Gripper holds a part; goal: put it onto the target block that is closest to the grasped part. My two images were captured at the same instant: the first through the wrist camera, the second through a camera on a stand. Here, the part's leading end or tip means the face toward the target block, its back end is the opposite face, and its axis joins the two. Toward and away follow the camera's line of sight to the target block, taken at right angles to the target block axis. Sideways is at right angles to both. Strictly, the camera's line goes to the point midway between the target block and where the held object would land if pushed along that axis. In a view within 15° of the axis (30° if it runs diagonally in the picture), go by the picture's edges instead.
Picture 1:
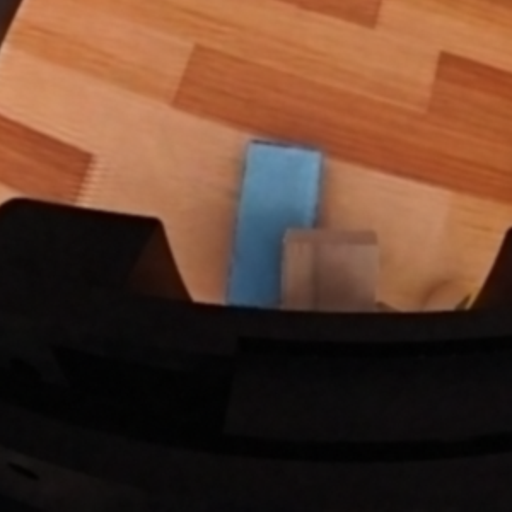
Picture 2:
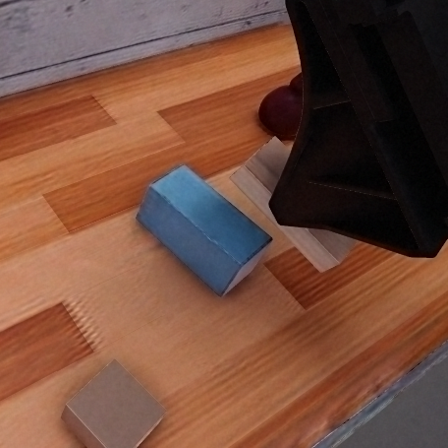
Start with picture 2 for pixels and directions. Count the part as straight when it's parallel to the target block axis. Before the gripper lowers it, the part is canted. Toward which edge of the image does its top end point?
Right
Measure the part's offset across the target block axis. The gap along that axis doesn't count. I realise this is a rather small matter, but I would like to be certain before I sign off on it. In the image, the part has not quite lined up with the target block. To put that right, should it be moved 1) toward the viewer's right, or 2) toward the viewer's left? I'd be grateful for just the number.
2
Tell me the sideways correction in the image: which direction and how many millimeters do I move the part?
Left, 30.8 mm
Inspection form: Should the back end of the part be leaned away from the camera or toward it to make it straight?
The back end should be leaned 10.2° away from the camera.
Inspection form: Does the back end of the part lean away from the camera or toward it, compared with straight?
The back end leans 10.2° toward the camera.
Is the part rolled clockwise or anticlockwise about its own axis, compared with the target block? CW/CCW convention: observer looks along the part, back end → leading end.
anticlockwise
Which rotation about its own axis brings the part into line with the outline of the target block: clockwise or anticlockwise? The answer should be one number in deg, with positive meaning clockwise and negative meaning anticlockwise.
+5.5
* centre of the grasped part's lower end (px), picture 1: (328, 315)
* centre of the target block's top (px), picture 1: (275, 227)
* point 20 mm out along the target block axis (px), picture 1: (276, 229)
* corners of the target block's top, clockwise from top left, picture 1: (247, 137), (325, 148), (305, 315), (223, 305)
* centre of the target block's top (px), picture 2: (210, 210)
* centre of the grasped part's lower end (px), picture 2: (288, 208)
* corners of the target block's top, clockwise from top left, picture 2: (147, 183), (183, 161), (275, 238), (242, 266)
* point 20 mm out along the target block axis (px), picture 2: (224, 183)
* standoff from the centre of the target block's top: 15.0 mm
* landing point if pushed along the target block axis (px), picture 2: (275, 227)
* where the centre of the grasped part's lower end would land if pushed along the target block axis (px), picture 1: (323, 307)
